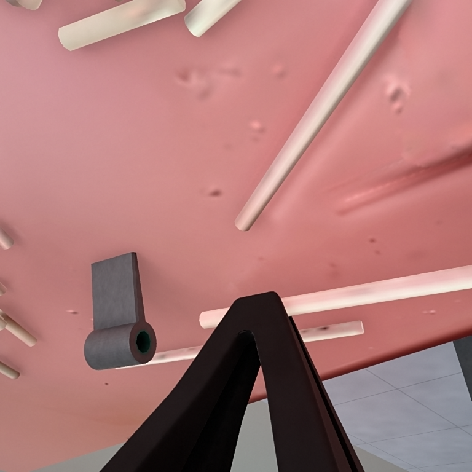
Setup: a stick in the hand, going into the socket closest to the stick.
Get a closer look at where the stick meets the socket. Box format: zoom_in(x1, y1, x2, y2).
zoom_in(110, 270, 240, 400)
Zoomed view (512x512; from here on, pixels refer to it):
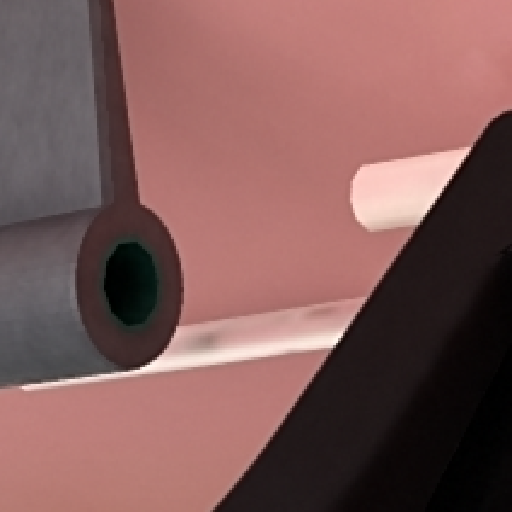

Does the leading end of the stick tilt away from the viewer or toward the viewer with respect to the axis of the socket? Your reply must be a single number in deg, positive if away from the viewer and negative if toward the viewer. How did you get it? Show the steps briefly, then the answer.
If it were straight, the stick would be seen about 59° from end-on
It's seen about 57° from end-on
Its tail end leans 59 - 57 = 2° toward the viewer, so its leading end points away from the viewer
So: +2

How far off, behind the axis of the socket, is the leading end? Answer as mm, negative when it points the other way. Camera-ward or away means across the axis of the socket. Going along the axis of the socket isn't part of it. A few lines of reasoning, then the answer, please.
Leading end at (366, 198), socket at (131, 283)
Gap along the axis ≈ 24.3 mm
Pushed straight in, it lands at (142, 239)
Its miss has a component of 15.9 px away from the viewer
Scale that way ≈ 7.19 px/mm
Offset = 15.9 / 7.19 = 2.2 mm
So: +2.2

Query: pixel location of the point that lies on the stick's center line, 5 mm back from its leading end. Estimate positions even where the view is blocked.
(416, 190)

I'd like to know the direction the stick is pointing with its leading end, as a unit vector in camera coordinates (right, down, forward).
[-0.87, 0.23, 0.43]

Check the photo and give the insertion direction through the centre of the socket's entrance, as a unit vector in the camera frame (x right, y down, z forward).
[-0.89, 0.24, 0.39]

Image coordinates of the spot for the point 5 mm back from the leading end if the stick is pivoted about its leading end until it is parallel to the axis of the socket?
(417, 189)
